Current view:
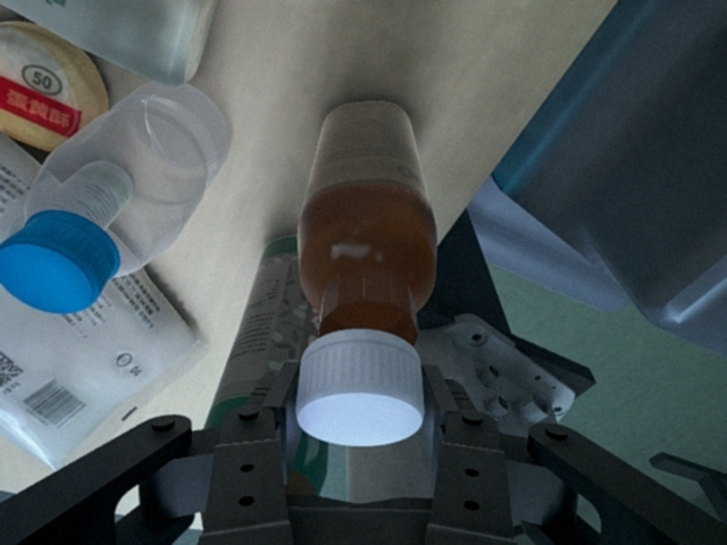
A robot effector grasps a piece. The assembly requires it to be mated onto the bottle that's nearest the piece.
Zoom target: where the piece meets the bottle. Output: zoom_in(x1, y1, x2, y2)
zoom_in(260, 280, 460, 480)
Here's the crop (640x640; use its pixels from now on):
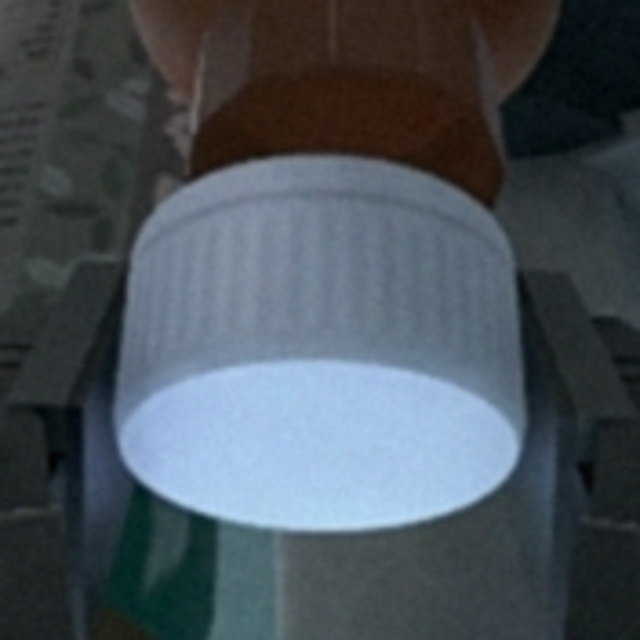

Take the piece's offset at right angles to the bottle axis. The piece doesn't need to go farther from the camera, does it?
No, it doesn't.

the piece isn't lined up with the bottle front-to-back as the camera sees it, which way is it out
back, away from the camera

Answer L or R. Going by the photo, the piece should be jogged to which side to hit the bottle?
R

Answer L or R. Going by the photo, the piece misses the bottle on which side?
L

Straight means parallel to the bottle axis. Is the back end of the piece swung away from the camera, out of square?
Yes

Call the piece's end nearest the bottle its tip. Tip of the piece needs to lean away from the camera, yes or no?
Yes
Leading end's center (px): (322, 258)
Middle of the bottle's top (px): (344, 180)
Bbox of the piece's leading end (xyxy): [134, 148, 510, 348]
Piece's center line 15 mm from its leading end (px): (320, 395)
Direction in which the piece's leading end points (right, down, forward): [0.01, -0.74, 0.67]
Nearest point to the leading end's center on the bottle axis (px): (344, 221)
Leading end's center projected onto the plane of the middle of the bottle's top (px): (323, 216)
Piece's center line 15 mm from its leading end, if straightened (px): (321, 380)
